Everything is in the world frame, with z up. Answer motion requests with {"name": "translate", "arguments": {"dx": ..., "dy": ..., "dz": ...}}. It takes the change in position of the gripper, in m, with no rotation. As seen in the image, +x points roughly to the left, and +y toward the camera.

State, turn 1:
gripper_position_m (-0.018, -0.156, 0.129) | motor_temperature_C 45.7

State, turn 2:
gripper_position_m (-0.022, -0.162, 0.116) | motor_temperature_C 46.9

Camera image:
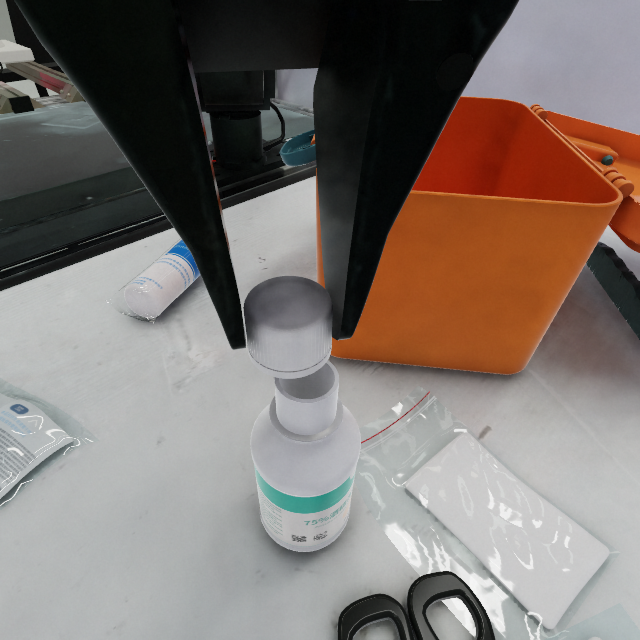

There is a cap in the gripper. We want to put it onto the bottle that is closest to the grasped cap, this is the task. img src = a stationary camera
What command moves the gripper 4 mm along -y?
{"name": "translate", "arguments": {"dx": 0.000, "dy": -0.004, "dz": 0.000}}
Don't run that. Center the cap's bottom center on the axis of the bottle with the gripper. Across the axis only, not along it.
{"name": "translate", "arguments": {"dx": -0.006, "dy": 0.002, "dz": 0.000}}
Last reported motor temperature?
46.9 C
